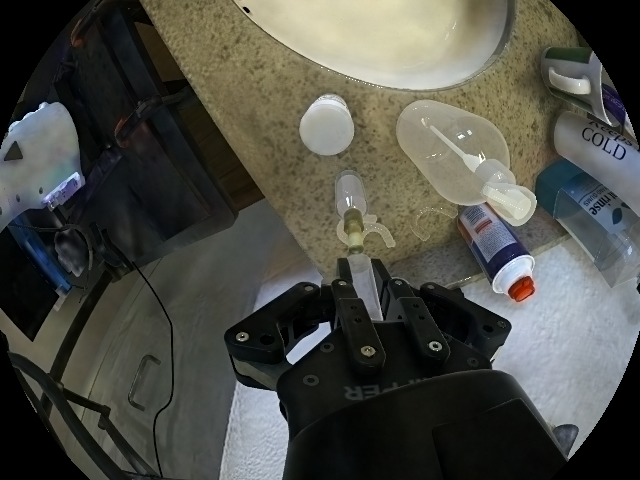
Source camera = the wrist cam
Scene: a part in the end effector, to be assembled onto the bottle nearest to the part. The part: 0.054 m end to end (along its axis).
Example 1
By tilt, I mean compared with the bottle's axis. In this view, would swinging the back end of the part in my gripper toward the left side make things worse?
No

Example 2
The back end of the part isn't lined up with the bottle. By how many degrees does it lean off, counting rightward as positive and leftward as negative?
+4°

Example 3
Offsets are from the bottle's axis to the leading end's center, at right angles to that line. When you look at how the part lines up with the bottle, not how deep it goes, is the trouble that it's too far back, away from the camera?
Yes

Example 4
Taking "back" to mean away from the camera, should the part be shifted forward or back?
forward

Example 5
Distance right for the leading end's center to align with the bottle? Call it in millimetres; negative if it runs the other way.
+0.2

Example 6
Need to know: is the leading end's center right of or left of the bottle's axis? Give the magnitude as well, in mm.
0.2 mm left

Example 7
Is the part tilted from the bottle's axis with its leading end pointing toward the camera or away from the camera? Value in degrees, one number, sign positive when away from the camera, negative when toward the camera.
+1

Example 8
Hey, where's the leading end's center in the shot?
(357, 263)

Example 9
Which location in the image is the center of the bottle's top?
(356, 250)

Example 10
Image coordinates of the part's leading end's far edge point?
(358, 273)

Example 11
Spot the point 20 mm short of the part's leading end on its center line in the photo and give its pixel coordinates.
(360, 283)

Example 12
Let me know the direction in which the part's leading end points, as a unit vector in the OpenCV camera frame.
[0.00, -0.61, 0.79]

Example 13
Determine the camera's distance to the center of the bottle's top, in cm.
18.2 cm

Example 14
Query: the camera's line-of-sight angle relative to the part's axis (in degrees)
45

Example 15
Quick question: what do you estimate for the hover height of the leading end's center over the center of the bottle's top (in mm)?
13.3

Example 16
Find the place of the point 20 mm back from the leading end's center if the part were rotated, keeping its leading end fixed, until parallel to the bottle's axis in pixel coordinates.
(358, 284)

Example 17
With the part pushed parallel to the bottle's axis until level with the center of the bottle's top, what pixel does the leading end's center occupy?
(356, 251)

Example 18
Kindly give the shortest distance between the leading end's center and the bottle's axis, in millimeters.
1.9
